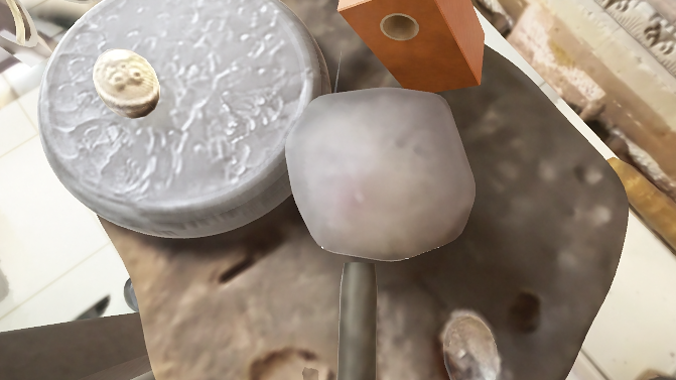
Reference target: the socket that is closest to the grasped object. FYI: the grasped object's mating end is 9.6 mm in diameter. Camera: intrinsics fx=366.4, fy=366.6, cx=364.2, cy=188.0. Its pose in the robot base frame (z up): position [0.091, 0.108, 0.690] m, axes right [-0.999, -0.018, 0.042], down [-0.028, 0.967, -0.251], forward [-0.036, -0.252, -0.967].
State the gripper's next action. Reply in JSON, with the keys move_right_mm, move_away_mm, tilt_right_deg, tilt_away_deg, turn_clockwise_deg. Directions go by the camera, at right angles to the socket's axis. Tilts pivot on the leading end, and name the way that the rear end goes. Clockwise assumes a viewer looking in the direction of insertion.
{"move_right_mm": 0.4, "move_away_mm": -1.6, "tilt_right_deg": -8, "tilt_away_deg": 0, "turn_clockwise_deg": 0}
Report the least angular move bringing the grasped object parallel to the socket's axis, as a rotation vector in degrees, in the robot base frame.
[0, 0, -8]
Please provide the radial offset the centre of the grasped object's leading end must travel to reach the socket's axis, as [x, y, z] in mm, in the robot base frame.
[-0.3, 0.0, 1.6]
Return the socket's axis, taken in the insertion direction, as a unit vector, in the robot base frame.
[-0.14, -0.99, 0.00]
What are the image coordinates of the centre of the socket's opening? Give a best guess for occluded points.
(399, 27)
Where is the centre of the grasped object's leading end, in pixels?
(359, 263)
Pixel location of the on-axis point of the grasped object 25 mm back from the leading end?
(357, 364)
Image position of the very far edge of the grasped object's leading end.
(359, 264)
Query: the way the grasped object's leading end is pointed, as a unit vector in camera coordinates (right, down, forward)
[0.02, -0.97, 0.26]
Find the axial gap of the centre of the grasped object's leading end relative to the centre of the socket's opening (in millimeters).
74.2 mm
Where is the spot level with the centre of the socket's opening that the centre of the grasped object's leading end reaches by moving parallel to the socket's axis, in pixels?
(397, 30)
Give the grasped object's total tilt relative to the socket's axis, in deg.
8.1°
